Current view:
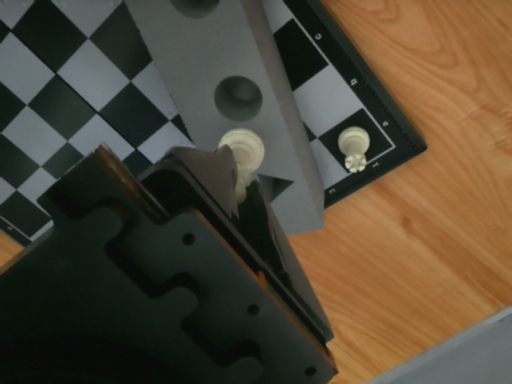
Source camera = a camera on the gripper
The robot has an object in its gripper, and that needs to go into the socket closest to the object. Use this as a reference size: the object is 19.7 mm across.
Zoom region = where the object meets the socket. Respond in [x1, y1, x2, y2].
[180, 80, 330, 230]
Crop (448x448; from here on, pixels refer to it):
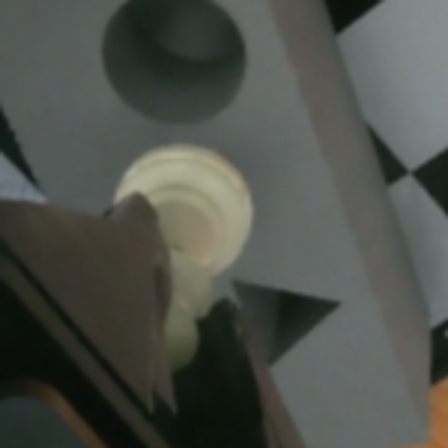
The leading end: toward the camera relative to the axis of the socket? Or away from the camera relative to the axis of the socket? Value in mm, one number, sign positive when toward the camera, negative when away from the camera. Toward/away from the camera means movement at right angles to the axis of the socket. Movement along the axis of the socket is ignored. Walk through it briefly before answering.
Leading end at (184, 206), socket at (173, 58)
Gap along the axis ≈ 30.4 mm
Pushed straight in, it lands at (212, 115)
Its miss has a component of 40.8 px away from the camera
Scale that way ≈ 5.66 px/mm
Offset = 40.8 / 5.66 = 7.2 mm
So: -7.2
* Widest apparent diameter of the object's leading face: 137 px
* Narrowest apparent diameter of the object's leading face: 122 px
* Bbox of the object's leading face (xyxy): [117, 143, 252, 267]
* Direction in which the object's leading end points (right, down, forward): [0.10, -0.50, 0.86]
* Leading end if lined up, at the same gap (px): (140, 144)
